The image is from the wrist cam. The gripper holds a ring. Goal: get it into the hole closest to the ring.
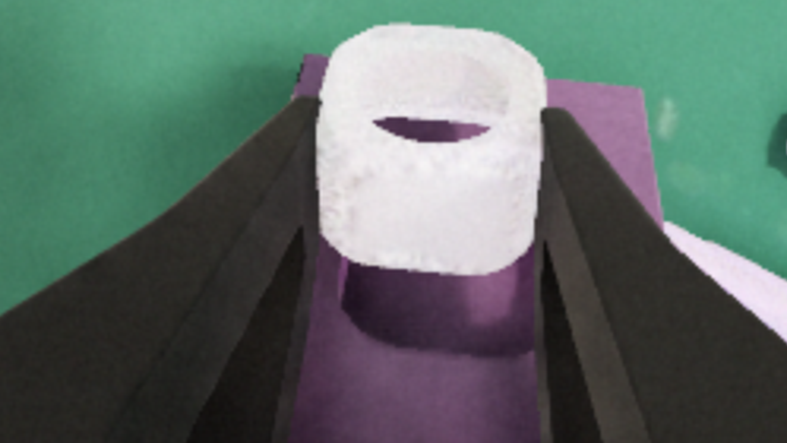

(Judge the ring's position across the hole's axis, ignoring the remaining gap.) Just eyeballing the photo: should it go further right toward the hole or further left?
It should go further right.

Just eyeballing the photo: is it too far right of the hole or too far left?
It's too far left.

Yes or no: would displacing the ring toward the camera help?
No
